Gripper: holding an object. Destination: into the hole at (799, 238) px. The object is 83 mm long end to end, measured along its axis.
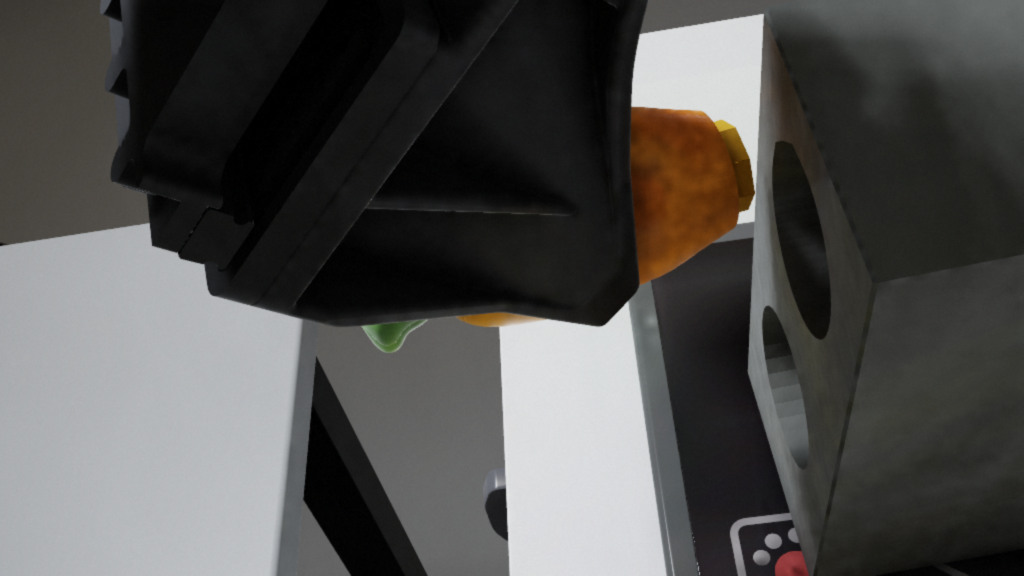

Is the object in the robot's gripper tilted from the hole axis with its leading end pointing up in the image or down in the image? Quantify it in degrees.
4° up
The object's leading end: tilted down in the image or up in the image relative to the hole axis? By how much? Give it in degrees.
4° up
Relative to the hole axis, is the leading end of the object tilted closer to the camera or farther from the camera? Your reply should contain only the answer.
farther
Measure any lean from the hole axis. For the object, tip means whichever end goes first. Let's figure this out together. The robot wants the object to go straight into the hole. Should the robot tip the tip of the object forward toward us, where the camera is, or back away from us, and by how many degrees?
Forward toward us, 8 degrees.
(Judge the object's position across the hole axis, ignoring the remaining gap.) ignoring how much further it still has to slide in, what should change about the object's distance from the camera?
make it closer
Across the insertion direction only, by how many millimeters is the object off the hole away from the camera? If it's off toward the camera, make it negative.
+11.8 mm
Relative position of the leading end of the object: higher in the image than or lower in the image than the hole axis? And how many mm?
16.6 mm higher
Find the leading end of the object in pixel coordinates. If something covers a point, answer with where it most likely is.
(735, 164)
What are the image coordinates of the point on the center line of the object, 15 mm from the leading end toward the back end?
(665, 184)
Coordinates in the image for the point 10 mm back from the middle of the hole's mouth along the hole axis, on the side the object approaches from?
(747, 248)
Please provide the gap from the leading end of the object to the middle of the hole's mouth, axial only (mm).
7.0
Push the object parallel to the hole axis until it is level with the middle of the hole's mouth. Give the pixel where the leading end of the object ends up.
(770, 157)
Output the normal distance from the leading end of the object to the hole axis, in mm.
20.3
